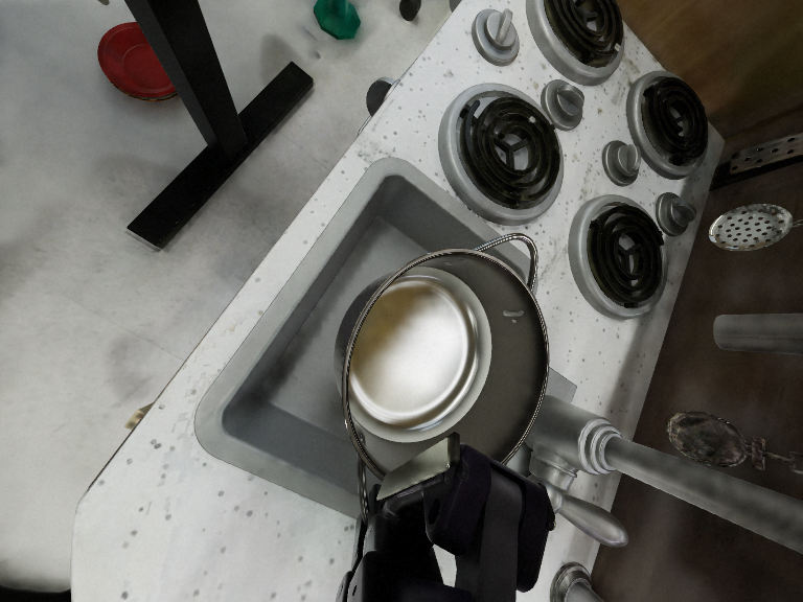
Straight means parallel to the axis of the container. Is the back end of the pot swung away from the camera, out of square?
Yes
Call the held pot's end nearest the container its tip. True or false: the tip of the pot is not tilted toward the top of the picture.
False
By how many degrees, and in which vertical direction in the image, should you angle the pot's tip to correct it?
5° down
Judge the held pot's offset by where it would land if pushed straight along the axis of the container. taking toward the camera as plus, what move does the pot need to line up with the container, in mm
+4.4 mm
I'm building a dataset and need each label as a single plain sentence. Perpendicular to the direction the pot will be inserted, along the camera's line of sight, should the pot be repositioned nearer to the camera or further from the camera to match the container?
It should be repositioned nearer to the camera.
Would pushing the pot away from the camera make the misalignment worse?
Yes
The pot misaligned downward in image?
Yes
